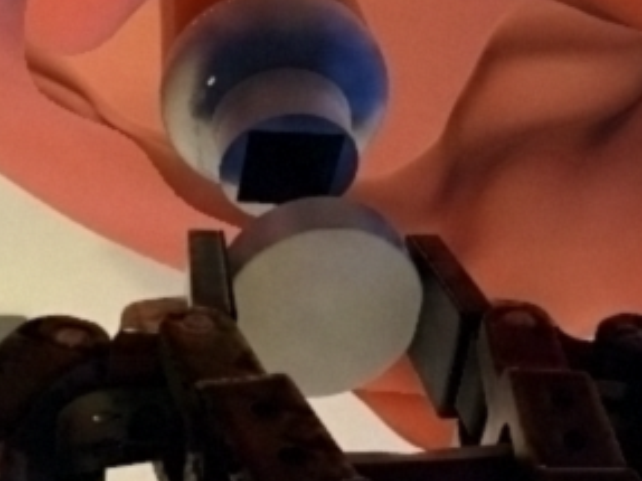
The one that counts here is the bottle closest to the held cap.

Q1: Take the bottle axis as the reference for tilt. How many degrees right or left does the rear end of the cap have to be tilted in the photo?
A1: 3° left.
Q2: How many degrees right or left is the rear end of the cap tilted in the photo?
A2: 3° right.
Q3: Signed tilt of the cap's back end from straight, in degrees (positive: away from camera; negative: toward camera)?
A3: -18°
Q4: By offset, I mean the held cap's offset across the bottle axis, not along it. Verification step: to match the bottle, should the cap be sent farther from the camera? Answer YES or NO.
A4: NO
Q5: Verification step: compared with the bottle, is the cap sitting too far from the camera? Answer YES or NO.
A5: YES
